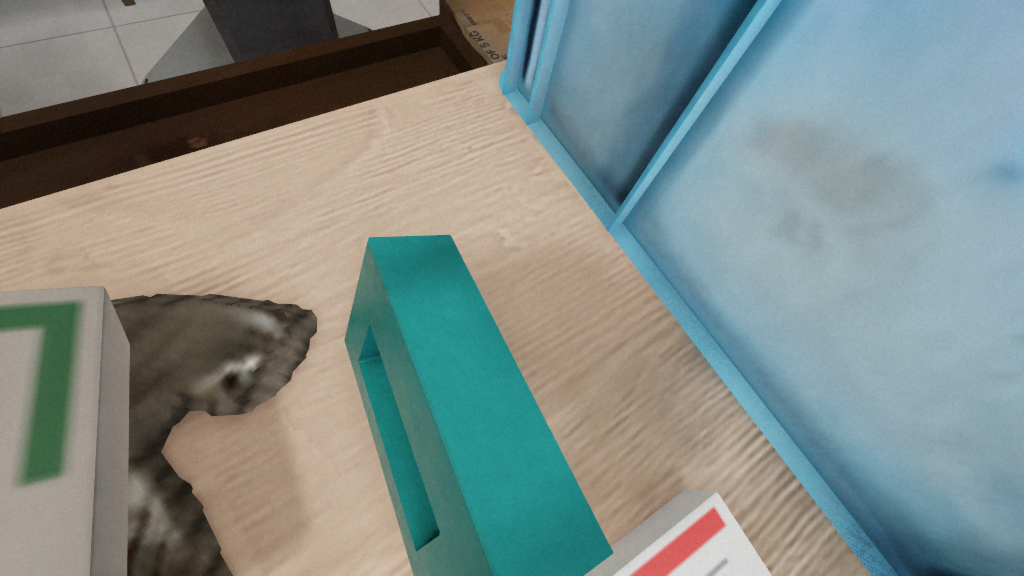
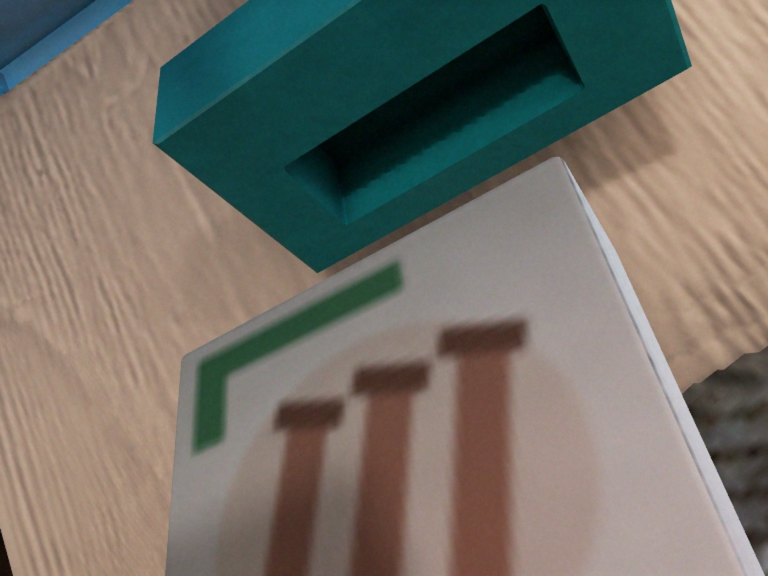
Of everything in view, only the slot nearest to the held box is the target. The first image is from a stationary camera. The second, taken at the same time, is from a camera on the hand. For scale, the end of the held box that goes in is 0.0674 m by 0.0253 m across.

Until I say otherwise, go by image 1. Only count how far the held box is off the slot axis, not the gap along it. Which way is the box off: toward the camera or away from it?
Toward the camera, 18.5 mm.
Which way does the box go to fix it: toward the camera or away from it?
Away from the camera, 18.5 mm.
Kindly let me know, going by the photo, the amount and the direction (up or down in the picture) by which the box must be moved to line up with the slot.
Down, 15.1 mm
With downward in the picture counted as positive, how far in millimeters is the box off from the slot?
-15.1 mm
